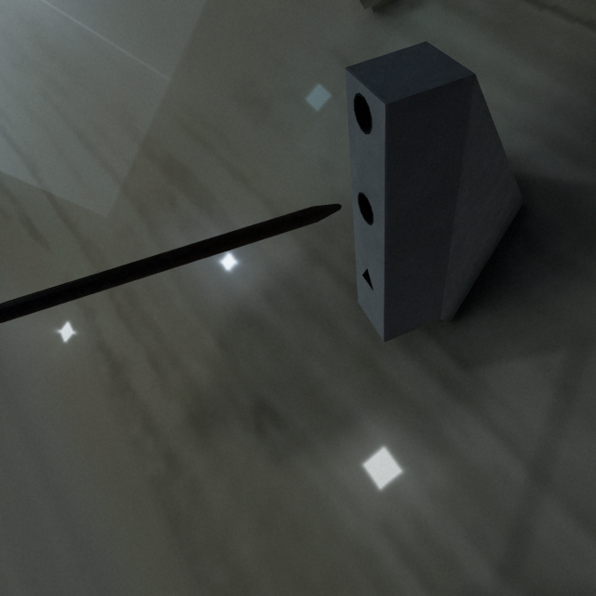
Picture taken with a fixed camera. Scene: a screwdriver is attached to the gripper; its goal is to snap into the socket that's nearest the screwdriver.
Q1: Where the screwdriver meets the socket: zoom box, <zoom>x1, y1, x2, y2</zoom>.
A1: <zoom>230, 160, 390, 320</zoom>
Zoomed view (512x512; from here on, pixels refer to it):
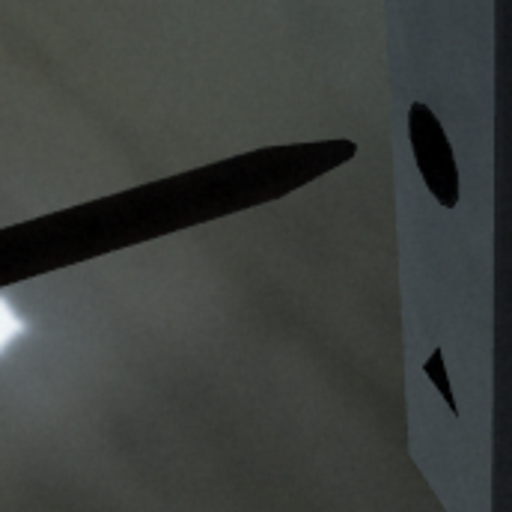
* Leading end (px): [358, 145]
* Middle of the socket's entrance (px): [433, 155]
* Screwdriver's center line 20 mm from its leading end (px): [161, 207]
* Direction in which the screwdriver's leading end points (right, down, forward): [0.92, -0.32, 0.22]
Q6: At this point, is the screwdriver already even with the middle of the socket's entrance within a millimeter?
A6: No
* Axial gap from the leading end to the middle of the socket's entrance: 6.5 mm
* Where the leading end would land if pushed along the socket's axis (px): [420, 122]
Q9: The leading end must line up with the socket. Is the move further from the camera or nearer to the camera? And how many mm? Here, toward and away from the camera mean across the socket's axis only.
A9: Nearer, 0.5 mm
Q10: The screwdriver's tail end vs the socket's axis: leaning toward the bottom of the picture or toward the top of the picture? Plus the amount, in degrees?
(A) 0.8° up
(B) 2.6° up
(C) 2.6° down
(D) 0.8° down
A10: B
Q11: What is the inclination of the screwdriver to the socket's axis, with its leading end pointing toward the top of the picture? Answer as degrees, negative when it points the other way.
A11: -2.6
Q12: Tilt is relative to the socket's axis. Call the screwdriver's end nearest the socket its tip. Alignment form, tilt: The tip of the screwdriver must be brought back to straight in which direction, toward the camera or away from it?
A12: The tip must be brought back 3.2° toward the camera.
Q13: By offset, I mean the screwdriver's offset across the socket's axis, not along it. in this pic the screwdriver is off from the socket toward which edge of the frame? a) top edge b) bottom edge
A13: a
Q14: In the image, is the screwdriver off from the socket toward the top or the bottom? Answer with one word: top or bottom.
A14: top
